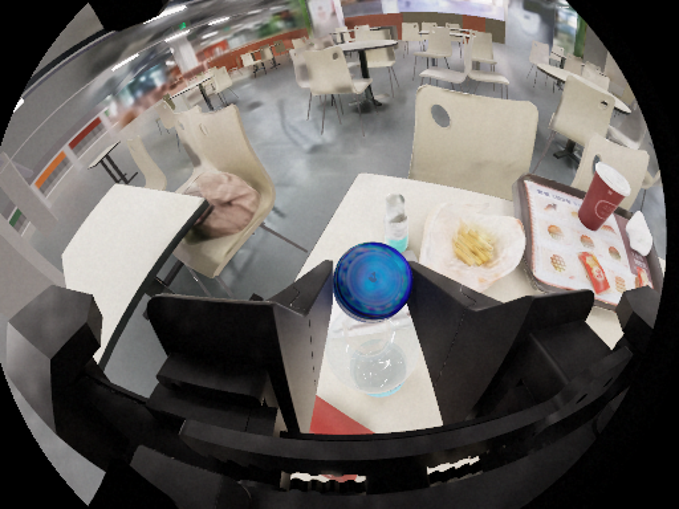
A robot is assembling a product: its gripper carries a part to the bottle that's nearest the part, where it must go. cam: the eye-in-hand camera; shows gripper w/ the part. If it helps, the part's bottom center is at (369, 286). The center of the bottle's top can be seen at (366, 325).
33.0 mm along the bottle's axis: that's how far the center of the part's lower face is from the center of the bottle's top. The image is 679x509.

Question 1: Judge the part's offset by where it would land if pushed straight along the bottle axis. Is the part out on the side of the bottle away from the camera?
Yes
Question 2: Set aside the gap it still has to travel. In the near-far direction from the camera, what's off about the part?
It's too far from the camera.
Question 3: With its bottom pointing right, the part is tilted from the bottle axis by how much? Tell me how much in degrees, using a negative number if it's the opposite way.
-8.4
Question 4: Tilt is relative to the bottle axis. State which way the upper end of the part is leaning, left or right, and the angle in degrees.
Right, 8.4 degrees
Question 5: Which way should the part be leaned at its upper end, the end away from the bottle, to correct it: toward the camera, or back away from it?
Back away from it
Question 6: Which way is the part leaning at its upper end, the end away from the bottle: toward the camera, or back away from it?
Toward the camera
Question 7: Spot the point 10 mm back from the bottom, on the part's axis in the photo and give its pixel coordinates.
(372, 281)
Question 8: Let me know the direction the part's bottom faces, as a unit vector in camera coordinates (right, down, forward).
[-0.01, 0.34, 0.94]
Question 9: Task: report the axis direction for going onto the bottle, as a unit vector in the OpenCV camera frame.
[0.19, 0.56, 0.80]
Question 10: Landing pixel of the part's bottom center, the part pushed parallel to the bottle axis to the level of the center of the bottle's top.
(374, 313)
